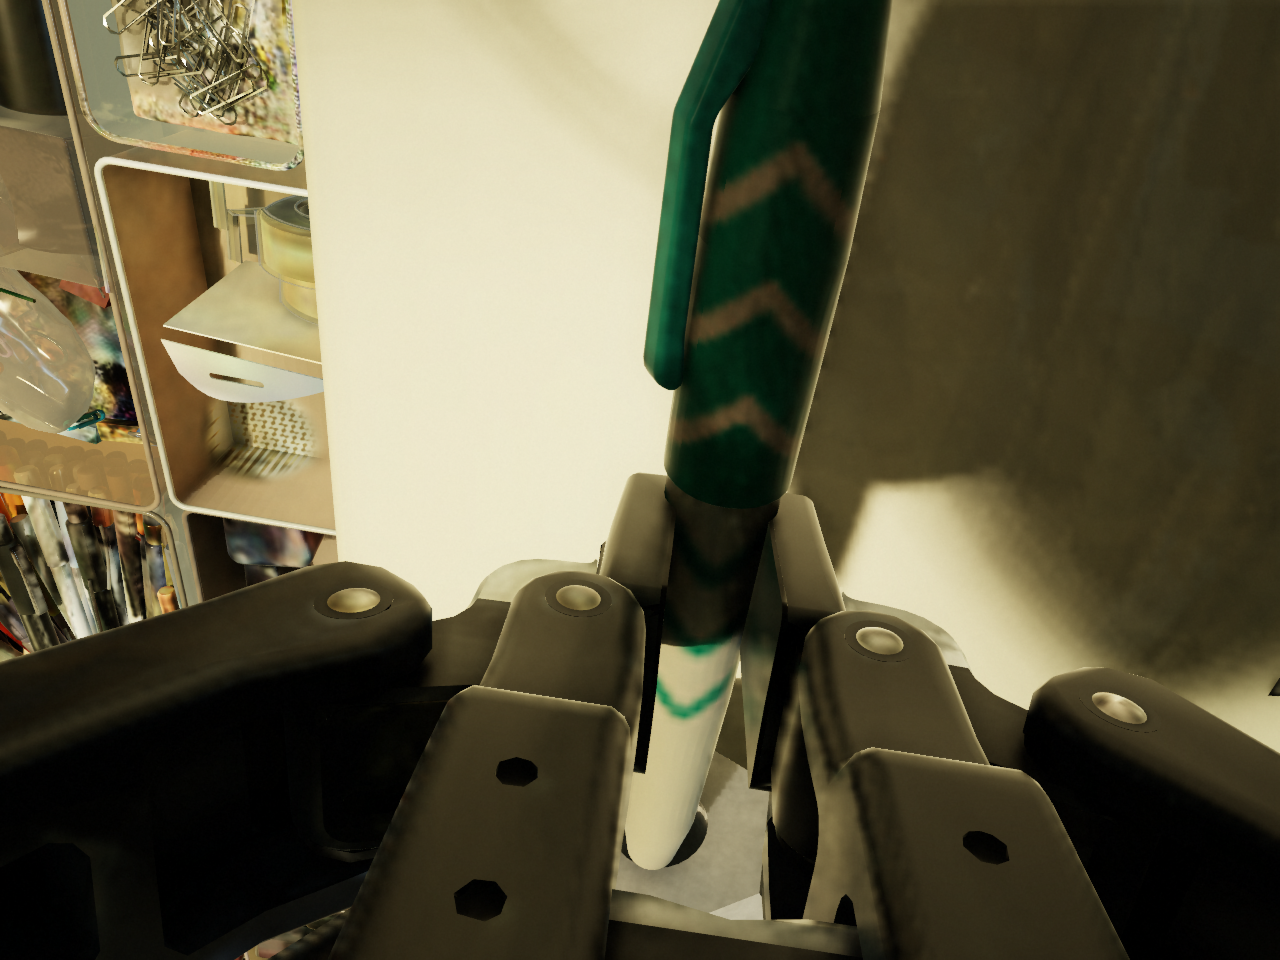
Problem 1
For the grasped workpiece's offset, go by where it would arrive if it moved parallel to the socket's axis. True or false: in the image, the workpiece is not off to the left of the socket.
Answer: False
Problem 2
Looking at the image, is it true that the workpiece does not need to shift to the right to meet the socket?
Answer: No
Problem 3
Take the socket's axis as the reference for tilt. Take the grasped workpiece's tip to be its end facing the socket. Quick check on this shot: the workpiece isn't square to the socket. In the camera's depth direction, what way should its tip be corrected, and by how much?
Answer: Toward the camera, 5°
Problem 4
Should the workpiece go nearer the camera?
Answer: No
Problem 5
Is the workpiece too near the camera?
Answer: Yes
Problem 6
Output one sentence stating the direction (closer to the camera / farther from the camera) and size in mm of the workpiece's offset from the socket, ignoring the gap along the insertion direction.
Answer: The workpiece is 6.2 mm closer to the camera.
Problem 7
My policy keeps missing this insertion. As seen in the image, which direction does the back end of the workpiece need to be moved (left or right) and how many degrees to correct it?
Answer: Left, 12 degrees
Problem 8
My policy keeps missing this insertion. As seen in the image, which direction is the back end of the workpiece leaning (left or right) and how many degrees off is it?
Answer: Right, 12 degrees
